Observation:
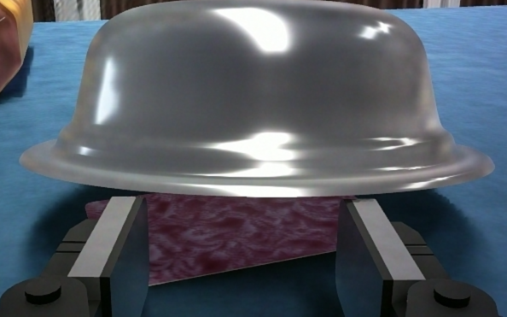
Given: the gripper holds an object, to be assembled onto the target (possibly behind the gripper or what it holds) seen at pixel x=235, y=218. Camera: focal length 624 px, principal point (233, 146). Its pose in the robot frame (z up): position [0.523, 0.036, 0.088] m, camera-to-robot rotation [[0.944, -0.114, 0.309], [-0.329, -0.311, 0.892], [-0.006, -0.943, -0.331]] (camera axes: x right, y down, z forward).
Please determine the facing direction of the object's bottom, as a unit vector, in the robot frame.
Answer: [-0.08, -0.20, -0.98]

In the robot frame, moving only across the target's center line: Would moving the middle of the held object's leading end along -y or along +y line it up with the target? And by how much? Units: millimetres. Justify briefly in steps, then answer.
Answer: Move right ≈ -5.7 mm, along [0.94, -0.34, 0.00]
Move farther from the camera ≈ -4.1 mm, along [0.34, 0.94, 0.00]
y: -5.7 × -0.34 + -4.1 × 0.94 = -1.9 mm
Final answer: 1.9 mm -y

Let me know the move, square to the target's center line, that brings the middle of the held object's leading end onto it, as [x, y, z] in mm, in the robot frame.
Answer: [-6.7, -1.9, 0.0]

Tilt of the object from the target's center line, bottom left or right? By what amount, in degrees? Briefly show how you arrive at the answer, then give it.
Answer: Bottom at (254, 152)
30 mm back along its center line: (255, 53)
If it were straight, that would be at (254, 54)
The difference has a component of 1.0 px right
At about 3.38 px/mm, that's 1.0 / 3.38 = 0.3 mm
Its top leans asin(0.3 / 30) = 1° that way, so its bottom points left
Final answer: 1 deg left

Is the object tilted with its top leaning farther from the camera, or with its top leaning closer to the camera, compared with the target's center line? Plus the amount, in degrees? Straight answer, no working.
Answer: 12 deg farther

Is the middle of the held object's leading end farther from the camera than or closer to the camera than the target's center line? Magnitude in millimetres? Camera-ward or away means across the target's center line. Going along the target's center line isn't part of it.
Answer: 4.1 mm farther
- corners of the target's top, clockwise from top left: (82, 202), (320, 169), (409, 237), (108, 292)
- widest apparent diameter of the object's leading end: 476 px
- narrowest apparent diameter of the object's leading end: 65 px
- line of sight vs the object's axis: 83 deg
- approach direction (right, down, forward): [0.01, 0.94, 0.33]
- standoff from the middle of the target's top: 20.6 mm
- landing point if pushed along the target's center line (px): (253, 213)
